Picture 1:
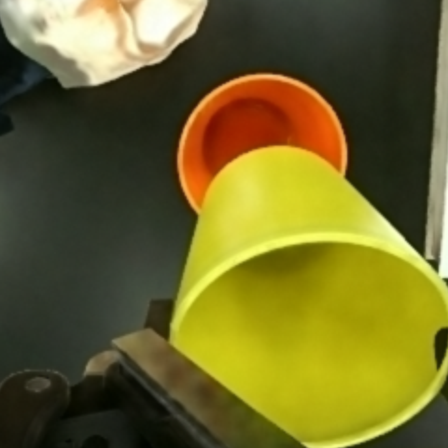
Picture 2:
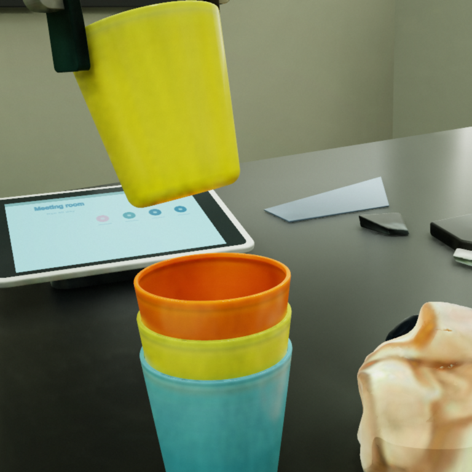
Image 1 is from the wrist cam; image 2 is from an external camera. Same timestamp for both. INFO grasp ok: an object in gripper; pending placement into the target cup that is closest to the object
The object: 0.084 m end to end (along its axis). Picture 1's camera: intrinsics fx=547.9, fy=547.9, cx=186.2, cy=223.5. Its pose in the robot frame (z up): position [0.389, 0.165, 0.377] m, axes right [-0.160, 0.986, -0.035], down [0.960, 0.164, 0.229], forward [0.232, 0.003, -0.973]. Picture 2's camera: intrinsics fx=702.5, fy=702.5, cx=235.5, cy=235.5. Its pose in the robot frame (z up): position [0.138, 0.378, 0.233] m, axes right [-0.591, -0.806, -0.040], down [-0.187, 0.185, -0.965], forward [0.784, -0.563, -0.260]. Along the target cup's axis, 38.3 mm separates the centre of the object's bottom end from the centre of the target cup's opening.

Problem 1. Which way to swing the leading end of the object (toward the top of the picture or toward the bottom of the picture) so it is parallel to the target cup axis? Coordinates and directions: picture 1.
Down

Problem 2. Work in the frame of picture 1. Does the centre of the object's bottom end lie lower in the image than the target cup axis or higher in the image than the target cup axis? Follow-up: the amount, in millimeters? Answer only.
Lower, 14.3 mm

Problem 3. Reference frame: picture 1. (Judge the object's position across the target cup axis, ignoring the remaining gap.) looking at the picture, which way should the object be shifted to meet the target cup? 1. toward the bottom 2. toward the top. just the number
2

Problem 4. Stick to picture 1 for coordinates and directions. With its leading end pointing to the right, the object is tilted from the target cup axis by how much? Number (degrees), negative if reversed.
-1.0

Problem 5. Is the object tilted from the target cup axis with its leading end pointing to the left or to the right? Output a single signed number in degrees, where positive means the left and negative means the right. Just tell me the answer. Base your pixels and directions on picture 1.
+1.0
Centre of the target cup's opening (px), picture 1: (261, 161)
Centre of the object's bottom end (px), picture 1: (273, 208)
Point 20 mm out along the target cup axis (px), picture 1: (266, 166)
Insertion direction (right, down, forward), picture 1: [0.03, -0.23, 0.97]
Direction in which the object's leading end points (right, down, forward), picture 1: [0.02, -0.50, 0.86]
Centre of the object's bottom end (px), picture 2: (187, 196)
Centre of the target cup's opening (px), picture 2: (212, 274)
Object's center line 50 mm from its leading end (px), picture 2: (160, 97)
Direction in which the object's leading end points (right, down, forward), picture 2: [0.26, 0.96, 0.06]
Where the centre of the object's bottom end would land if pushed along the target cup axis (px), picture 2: (191, 269)
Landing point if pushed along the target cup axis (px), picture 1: (263, 191)
